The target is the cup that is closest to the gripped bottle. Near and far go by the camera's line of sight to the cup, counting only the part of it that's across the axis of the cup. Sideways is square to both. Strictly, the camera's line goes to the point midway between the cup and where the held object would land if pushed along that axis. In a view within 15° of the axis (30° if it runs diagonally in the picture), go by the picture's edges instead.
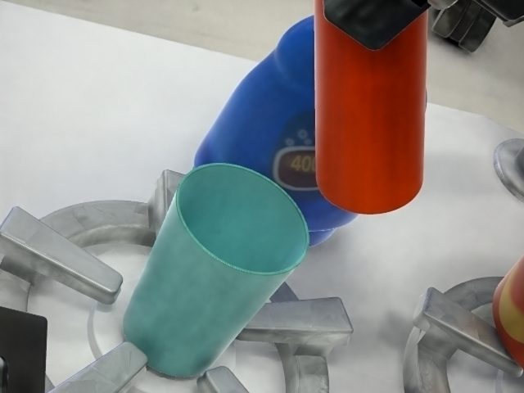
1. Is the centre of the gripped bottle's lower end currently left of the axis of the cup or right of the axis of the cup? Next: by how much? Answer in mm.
28.1 mm right

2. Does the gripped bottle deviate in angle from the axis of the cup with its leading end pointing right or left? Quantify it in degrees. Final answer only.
24 deg right

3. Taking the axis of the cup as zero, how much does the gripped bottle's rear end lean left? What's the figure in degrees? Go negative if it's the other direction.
24

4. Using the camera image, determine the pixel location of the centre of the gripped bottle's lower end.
(369,179)

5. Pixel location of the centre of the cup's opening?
(243,217)

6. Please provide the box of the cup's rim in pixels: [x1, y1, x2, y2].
[179, 165, 306, 272]

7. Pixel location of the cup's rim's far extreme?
(268,180)

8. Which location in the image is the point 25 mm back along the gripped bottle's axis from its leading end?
(369,121)

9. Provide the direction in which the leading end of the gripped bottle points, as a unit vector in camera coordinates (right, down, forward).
[0.04, 0.72, 0.69]

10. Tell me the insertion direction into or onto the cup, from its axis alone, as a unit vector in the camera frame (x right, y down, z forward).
[-0.40, 0.65, 0.65]

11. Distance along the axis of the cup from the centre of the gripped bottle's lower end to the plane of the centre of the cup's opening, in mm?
35.0 mm

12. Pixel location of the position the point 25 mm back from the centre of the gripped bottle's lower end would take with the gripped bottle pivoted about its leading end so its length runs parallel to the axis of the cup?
(404,127)

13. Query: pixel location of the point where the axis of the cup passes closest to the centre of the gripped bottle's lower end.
(286,148)

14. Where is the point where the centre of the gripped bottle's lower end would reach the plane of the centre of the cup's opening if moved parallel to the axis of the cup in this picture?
(324,246)

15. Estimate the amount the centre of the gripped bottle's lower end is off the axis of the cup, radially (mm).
29.8
